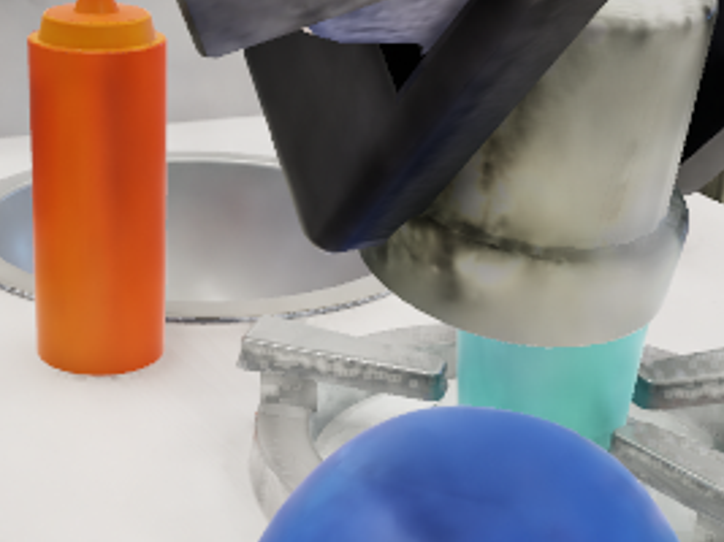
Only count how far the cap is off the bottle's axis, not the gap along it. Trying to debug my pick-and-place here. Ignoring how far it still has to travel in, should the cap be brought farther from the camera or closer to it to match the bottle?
Farther
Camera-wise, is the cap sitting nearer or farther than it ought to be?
nearer
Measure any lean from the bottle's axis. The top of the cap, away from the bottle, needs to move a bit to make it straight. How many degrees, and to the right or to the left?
8° to the left
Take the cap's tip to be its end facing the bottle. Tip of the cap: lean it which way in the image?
Right
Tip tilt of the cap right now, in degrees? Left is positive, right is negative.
+8°
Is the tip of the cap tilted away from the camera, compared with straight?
Yes
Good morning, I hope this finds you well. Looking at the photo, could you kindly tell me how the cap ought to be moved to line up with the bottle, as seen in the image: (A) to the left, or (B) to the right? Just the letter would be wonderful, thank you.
A
